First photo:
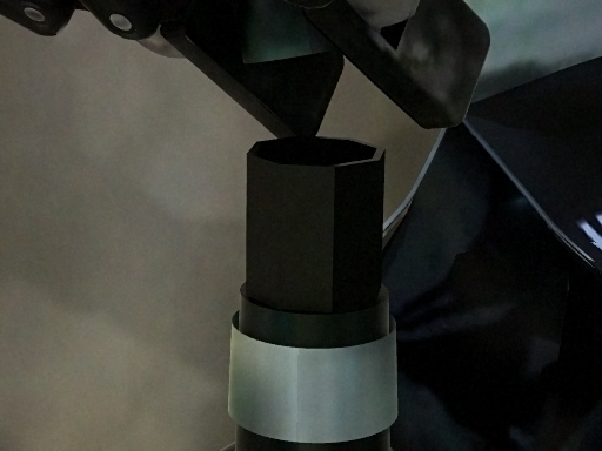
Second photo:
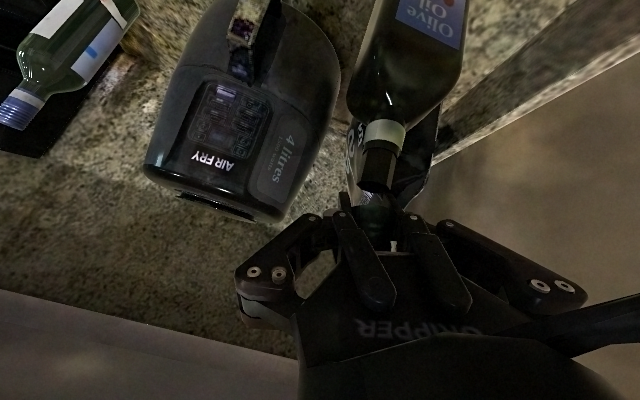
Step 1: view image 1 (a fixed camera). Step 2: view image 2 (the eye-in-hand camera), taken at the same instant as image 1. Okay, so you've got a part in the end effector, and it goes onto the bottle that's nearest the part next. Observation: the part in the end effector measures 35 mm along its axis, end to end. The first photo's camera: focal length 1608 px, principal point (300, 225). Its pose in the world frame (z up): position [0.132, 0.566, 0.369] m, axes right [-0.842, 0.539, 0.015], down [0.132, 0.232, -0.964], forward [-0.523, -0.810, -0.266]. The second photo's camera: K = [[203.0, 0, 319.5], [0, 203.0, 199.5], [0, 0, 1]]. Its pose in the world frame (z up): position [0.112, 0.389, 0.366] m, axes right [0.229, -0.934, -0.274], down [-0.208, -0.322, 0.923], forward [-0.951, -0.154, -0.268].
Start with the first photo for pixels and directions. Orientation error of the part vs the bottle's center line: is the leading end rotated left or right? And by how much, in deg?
Right, 11°
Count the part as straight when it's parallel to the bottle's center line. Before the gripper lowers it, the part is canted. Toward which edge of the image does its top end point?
Left
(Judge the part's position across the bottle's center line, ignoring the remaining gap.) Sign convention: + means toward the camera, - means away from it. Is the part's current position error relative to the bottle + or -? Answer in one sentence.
The error is -.
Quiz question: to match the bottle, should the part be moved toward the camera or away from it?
Toward it
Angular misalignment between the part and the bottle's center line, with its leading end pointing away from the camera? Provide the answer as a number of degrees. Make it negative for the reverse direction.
-7
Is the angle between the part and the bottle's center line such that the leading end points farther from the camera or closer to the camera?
Closer
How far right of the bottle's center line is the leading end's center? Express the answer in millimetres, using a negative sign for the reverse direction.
1.7
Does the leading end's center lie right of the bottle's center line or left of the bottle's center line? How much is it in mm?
Right, 1.7 mm
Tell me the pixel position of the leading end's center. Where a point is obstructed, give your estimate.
(328, 48)
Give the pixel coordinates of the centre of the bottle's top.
(316, 150)
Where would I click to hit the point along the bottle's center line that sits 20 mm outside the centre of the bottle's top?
(318, 39)
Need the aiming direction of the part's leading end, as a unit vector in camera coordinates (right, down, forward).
[0.18, 0.97, 0.14]
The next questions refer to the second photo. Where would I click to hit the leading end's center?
(367, 210)
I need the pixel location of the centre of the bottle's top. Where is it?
(372, 187)
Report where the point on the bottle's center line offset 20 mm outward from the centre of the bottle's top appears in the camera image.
(367, 212)
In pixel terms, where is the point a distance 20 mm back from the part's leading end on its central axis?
(368, 237)
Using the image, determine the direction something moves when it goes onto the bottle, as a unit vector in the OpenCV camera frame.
[0.27, -0.92, 0.27]
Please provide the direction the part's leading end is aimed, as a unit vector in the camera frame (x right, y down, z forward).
[0.05, -0.95, 0.32]
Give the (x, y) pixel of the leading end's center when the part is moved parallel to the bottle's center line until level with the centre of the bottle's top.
(372, 188)
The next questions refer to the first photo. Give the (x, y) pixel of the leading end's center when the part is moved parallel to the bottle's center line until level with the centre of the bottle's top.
(326, 147)
